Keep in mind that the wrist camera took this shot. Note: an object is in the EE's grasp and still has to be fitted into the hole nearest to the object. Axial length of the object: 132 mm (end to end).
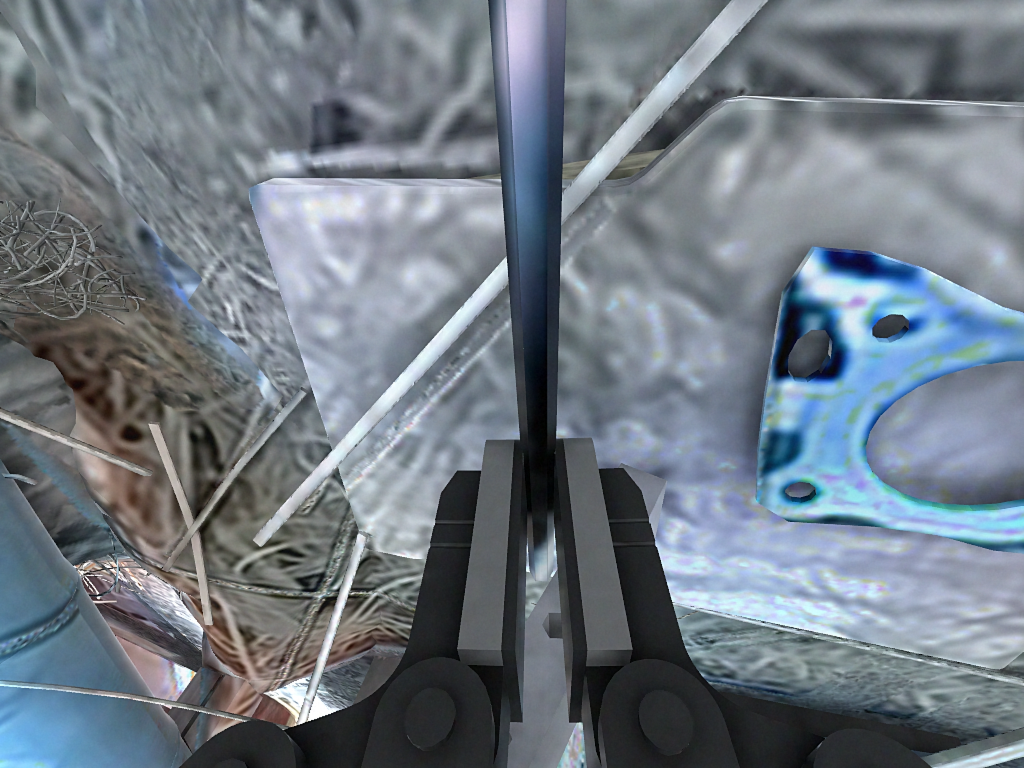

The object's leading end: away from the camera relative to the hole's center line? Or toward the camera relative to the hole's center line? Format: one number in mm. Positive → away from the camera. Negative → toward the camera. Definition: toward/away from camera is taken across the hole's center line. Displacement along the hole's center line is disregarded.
7.3
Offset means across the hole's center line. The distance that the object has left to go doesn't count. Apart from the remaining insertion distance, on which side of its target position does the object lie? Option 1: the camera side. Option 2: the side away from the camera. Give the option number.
2
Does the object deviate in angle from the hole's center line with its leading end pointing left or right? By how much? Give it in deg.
Left, 1°
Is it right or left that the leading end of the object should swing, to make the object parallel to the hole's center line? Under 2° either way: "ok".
ok
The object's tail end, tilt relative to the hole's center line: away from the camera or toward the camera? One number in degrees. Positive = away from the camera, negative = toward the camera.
-10
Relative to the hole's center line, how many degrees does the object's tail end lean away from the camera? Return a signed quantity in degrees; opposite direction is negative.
-10
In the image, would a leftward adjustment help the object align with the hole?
No
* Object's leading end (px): [541, 570]
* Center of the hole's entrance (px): [556, 625]
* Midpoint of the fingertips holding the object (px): [539, 502]
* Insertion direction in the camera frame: [0.06, 0.80, 0.60]
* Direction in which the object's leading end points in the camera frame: [0.06, 0.69, 0.73]
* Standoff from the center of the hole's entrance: 12.9 mm
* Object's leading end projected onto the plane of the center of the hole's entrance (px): [542, 597]
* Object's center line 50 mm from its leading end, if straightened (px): [535, 422]
